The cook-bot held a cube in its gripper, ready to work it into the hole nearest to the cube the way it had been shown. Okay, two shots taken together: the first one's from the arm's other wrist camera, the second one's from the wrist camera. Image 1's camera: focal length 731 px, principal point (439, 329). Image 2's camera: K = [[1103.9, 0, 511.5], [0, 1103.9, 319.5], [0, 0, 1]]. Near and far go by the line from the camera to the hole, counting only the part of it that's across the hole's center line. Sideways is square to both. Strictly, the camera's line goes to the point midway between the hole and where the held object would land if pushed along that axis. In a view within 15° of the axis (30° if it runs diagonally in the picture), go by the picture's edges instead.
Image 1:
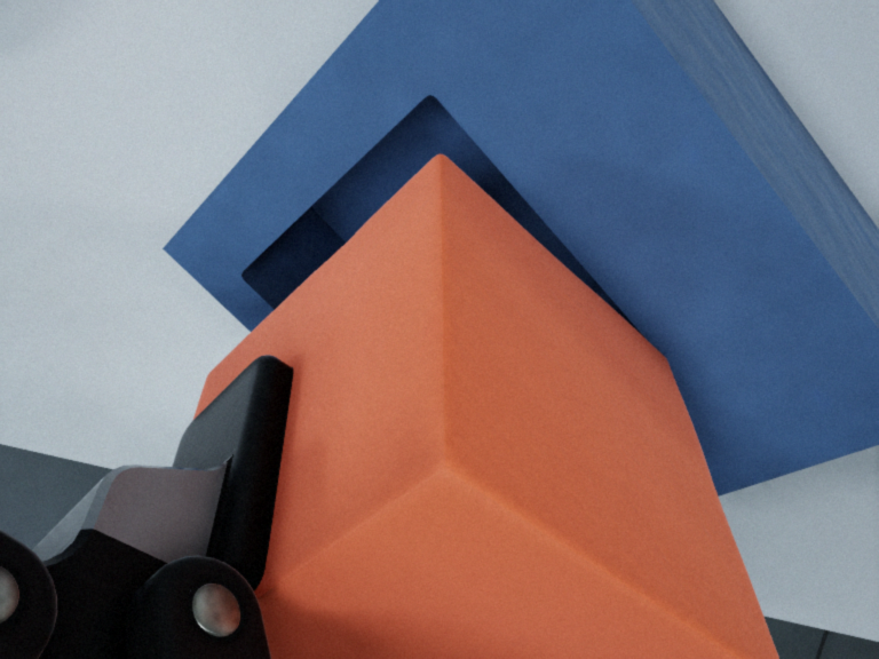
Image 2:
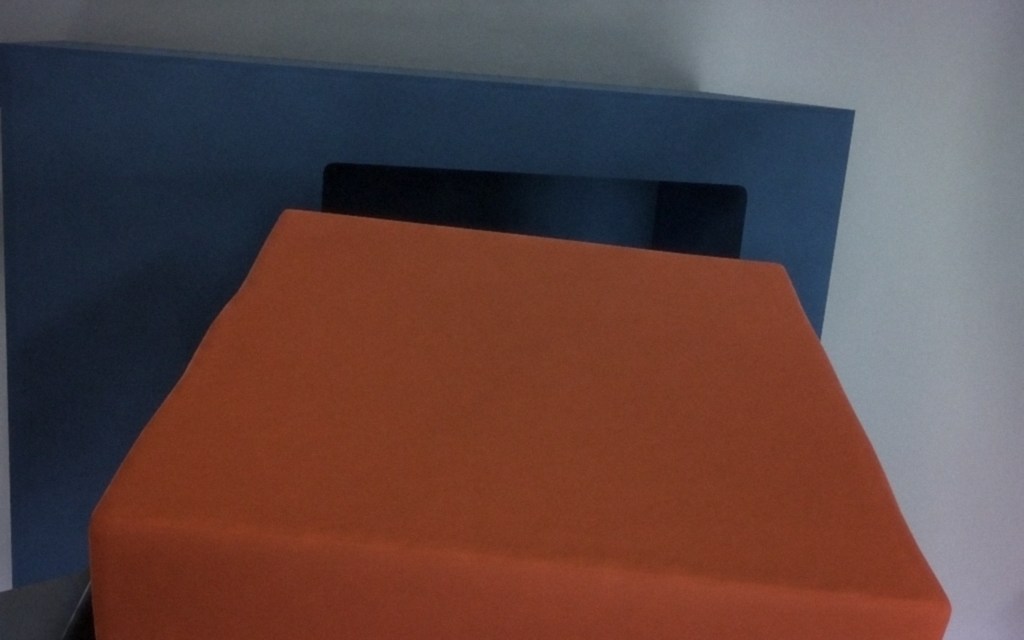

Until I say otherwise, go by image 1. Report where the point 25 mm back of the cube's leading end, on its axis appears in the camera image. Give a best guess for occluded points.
(439, 468)

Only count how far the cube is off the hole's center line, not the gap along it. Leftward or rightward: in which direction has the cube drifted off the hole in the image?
Rightward

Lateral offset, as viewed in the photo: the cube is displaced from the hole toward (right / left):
Right

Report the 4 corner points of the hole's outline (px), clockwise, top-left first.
(238, 275), (430, 91), (652, 346), (427, 457)

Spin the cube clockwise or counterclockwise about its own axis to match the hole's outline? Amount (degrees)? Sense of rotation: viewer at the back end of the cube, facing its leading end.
0°

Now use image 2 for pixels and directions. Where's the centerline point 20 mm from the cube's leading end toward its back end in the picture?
(501, 551)

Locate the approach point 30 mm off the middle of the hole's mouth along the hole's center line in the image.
(593, 475)

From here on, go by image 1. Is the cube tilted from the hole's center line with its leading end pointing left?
Yes

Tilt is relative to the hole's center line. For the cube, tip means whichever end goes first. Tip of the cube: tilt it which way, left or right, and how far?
18° to the right

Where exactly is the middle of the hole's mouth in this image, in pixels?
(428, 308)

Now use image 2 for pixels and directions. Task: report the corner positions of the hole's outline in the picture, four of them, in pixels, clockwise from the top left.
(323, 161), (749, 185), (695, 590), (304, 609)

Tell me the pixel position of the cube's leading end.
(507, 453)

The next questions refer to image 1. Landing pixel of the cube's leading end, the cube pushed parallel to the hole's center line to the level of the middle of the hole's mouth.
(460, 322)

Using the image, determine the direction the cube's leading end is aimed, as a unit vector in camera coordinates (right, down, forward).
[-0.02, -0.62, 0.79]

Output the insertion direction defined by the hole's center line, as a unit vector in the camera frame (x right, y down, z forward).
[0.32, -0.57, 0.75]

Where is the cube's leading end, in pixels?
(437, 365)

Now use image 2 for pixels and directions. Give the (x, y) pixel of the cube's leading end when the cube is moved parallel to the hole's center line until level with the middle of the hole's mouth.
(483, 418)

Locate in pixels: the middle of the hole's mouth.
(527, 396)

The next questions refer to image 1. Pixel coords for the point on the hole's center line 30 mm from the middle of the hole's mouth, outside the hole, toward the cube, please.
(369, 405)
